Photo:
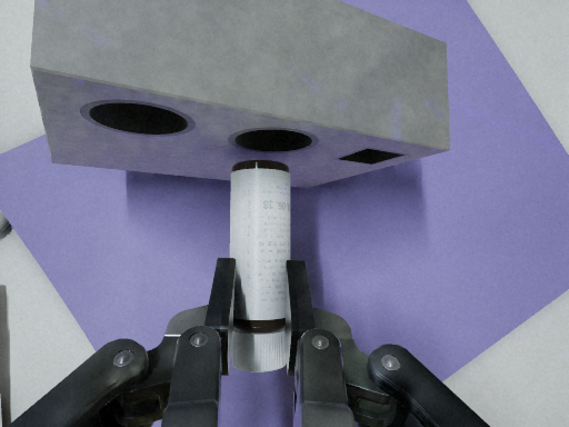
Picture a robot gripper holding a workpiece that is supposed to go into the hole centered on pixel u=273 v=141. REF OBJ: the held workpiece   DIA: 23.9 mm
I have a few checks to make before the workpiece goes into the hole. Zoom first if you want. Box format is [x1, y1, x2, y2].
[130, 80, 430, 380]
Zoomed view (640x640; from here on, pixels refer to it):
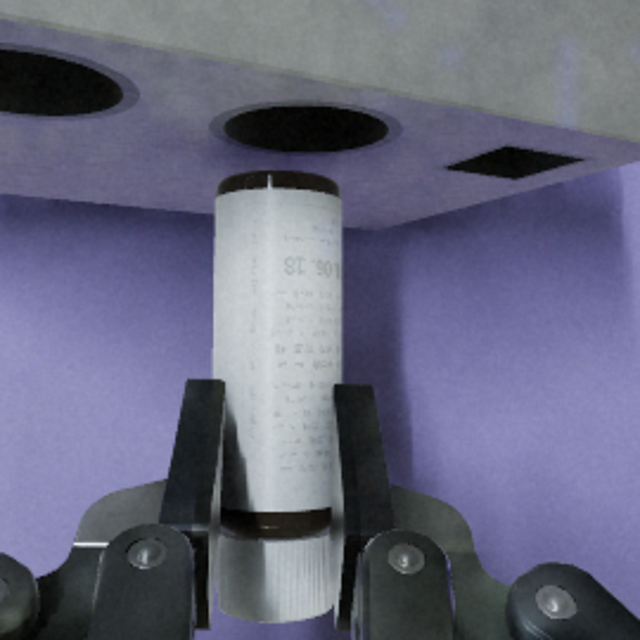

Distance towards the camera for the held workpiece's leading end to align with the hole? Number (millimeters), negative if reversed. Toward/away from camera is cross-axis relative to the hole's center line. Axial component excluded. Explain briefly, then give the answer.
Leading end at [279, 182], hole at [306, 131]
Gap along the axis ≈ 5.5 mm
Pushed straight in, it lands at [279, 154]
Its miss has a component of 23.1 px farther from the camera
Scale that way ≈ 1.48 px/mm
Offset = 23.1 / 1.48 = 15.6 mm
So: 15.6

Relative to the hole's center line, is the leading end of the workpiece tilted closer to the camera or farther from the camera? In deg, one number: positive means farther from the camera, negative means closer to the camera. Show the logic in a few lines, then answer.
If it were straight, the workpiece would be seen about 77° from end-on
It's seen about 77° from end-on
Its back end leans 77 - 77 = 0°
So: 0

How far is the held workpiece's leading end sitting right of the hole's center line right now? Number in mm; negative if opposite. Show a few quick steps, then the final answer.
Leading end at [279, 182], hole at [306, 131]
Gap along the axis ≈ 5.5 mm
Pushed straight in, it lands at [279, 154]
Its miss has a component of 26.4 px left
Scale that way ≈ 5.52 px/mm
Offset = 26.4 / 5.52 = 4.8 mm
So: -4.8

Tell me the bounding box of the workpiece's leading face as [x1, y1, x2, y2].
[217, 167, 340, 195]

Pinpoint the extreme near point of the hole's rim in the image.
[307, 105]

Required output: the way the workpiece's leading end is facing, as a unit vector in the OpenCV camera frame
[0.00, -0.99, 0.10]

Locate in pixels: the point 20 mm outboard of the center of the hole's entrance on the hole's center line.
[305, 246]

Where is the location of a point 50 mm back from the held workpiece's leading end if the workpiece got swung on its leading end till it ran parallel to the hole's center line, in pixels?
[276, 449]
